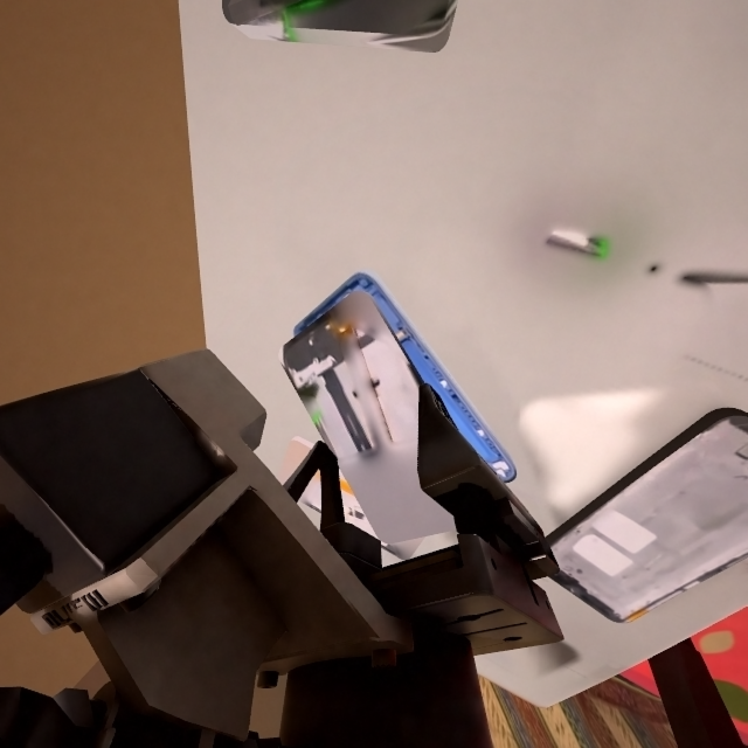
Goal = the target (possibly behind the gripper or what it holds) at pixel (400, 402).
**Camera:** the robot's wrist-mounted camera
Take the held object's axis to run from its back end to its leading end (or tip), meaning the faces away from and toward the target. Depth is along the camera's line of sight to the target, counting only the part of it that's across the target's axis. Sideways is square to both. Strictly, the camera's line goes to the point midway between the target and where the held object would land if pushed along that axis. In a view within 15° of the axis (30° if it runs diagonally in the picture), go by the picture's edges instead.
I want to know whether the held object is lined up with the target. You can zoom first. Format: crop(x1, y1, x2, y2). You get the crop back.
crop(200, 210, 640, 650)
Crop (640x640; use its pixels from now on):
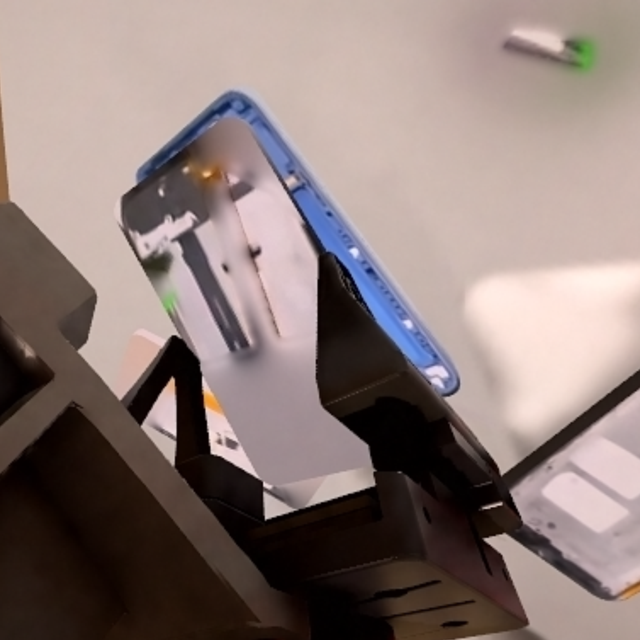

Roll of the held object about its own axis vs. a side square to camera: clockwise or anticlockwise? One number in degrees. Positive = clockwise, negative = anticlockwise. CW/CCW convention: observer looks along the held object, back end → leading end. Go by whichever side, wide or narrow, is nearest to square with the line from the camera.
+19

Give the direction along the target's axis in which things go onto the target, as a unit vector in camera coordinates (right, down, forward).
[0.35, -0.41, 0.84]

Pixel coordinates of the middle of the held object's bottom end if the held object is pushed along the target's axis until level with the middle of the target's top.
[285, 273]

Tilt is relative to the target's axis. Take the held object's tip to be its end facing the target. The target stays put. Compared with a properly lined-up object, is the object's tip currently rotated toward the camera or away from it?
The tip is rotated 14° away from the camera.

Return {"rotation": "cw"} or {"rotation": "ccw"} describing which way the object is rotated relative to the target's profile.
{"rotation": "cw"}

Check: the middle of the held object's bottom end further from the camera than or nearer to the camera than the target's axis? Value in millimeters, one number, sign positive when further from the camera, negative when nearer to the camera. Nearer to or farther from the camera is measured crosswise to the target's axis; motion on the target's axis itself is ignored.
-1.4

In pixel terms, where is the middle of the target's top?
[291, 279]

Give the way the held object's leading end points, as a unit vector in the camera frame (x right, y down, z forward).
[0.31, -0.17, 0.93]

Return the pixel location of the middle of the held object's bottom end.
[261, 313]

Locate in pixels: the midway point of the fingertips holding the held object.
[252, 306]

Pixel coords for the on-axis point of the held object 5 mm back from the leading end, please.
[257, 317]

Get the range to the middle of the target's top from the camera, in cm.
21.1 cm

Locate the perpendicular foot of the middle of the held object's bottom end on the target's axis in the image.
[268, 320]
